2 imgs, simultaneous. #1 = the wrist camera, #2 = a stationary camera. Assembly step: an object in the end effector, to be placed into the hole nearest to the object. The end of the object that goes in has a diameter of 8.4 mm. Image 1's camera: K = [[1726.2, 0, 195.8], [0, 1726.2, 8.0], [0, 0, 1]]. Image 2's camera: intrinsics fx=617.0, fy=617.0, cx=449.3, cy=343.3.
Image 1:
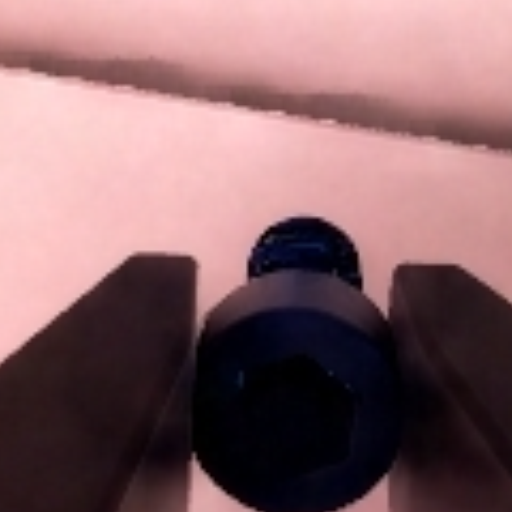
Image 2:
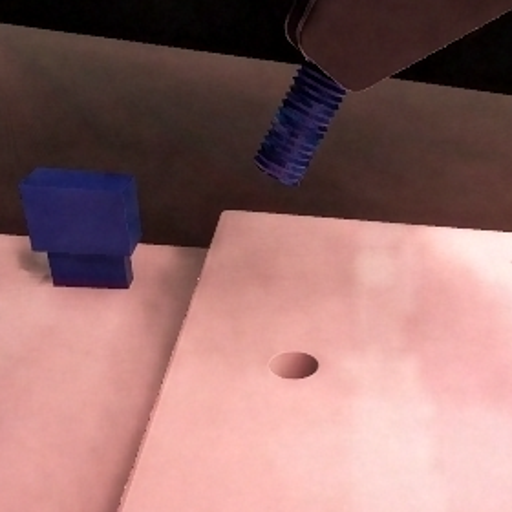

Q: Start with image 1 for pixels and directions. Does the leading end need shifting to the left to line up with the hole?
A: Yes

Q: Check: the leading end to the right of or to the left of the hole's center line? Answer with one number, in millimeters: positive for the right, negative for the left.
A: 5.9

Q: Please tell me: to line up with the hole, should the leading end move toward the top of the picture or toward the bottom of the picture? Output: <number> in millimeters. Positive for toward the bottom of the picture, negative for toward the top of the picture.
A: 2.7

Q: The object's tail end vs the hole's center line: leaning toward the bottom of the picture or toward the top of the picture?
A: Down
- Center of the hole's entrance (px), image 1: [244, 344]
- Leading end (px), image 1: [304, 268]
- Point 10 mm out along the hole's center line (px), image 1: [239, 335]
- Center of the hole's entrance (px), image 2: [293, 364]
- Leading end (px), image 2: [276, 173]
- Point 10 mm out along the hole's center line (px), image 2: [295, 319]
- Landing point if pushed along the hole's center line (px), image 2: [275, 348]
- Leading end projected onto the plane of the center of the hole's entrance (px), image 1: [307, 314]
